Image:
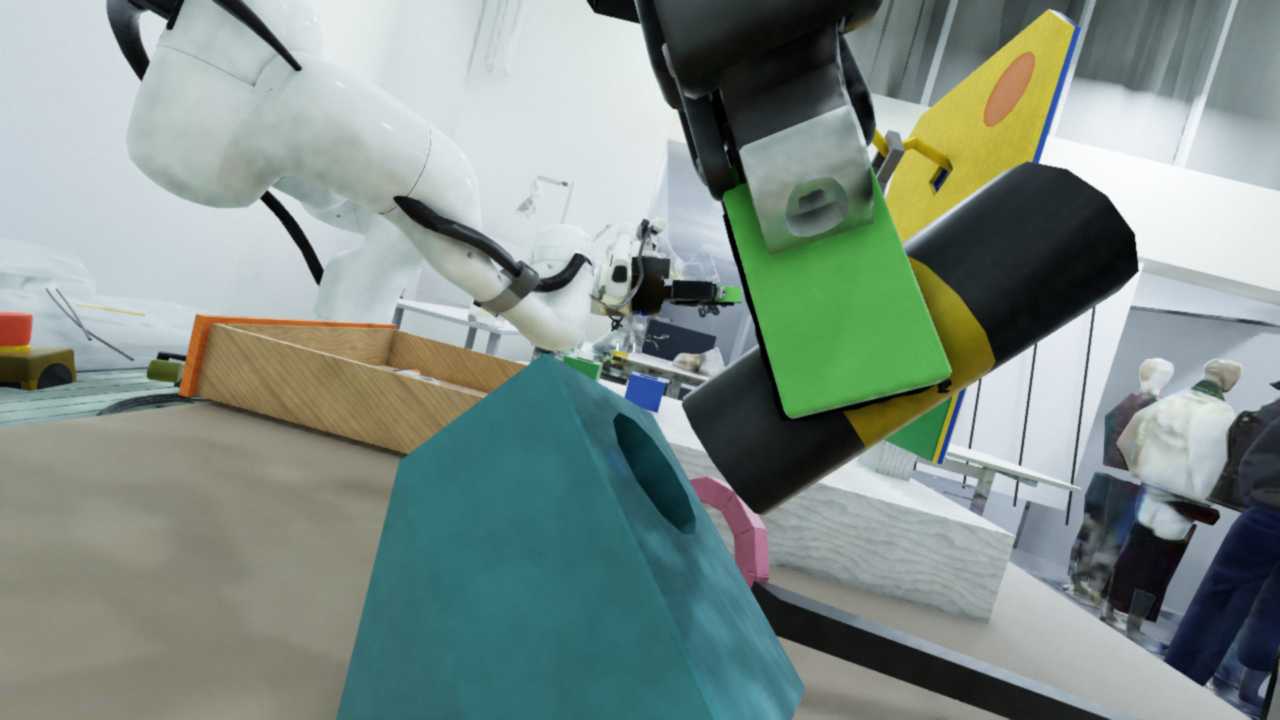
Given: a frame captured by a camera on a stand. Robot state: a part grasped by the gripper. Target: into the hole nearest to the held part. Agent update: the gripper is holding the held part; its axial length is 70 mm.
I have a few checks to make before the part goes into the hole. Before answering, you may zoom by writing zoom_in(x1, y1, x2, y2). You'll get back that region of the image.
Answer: zoom_in(470, 0, 1190, 720)
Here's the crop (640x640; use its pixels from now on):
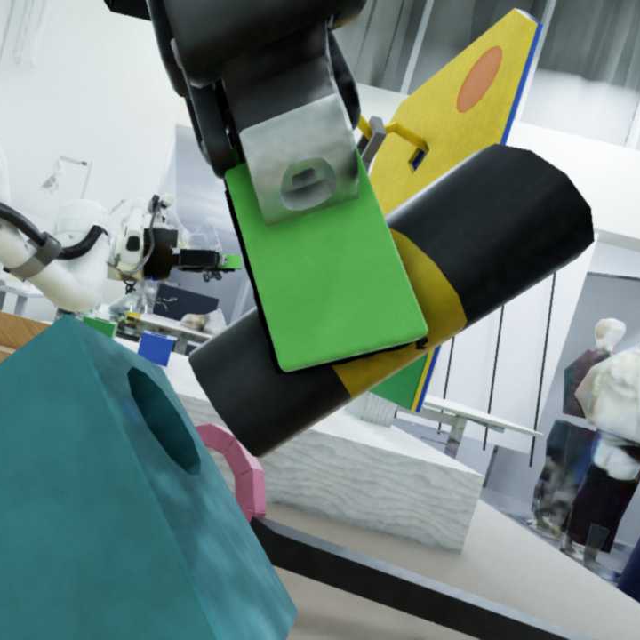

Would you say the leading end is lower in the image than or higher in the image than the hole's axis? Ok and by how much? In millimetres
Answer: 4 mm lower

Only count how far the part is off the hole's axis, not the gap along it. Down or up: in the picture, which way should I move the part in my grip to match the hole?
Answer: up

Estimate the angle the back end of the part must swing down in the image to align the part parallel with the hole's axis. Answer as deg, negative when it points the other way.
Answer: +1

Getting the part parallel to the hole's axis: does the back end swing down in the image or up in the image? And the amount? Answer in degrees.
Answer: 1° down

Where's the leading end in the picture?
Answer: (223, 404)

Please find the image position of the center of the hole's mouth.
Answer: (165, 418)

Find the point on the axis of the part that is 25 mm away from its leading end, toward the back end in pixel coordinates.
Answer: (322, 338)

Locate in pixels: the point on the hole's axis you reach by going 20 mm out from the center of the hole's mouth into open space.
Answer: (241, 368)

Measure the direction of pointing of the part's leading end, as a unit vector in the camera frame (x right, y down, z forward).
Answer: [-0.80, 0.58, 0.17]

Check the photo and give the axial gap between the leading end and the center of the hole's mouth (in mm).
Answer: 12

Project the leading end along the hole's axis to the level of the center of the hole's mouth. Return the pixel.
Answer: (177, 434)

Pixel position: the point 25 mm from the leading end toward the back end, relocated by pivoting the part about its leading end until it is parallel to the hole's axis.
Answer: (323, 339)
